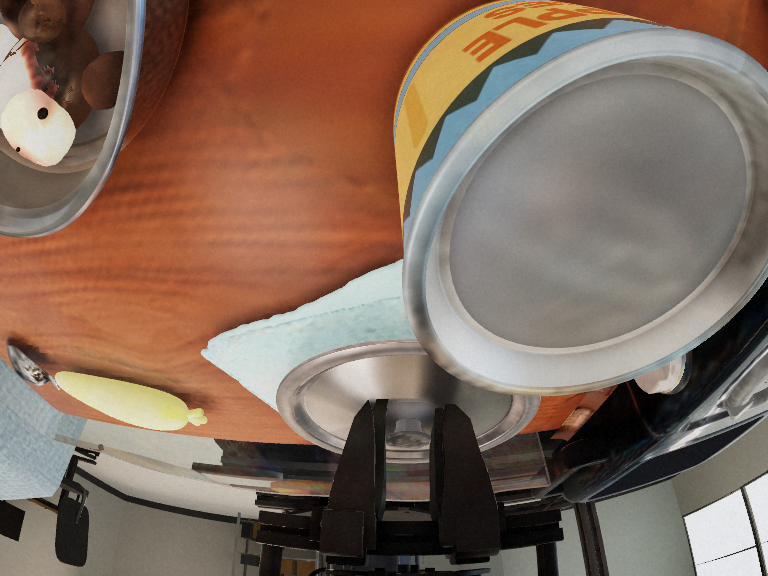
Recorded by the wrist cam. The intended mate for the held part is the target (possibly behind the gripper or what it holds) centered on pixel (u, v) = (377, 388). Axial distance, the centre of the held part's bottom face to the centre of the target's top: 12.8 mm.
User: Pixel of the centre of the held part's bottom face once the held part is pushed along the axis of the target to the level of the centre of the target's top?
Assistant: (406, 384)
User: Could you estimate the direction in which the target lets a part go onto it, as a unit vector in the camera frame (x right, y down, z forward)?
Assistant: [-0.02, -0.70, 0.71]
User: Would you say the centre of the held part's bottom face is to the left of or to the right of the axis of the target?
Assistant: right
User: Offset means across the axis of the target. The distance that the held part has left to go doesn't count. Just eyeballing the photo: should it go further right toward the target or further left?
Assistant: It should go further left.
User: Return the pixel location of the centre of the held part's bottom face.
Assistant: (408, 412)
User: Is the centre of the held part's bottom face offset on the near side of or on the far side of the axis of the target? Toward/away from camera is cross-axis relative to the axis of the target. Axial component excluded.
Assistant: near side
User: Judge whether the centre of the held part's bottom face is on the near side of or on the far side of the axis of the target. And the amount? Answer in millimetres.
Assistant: near side, 1.9 mm
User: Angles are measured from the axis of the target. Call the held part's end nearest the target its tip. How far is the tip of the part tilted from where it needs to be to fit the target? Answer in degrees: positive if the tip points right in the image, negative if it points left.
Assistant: +3°
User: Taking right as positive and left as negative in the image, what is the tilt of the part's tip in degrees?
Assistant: 3°
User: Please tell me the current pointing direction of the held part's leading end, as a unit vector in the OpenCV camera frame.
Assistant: [0.03, -0.70, 0.72]
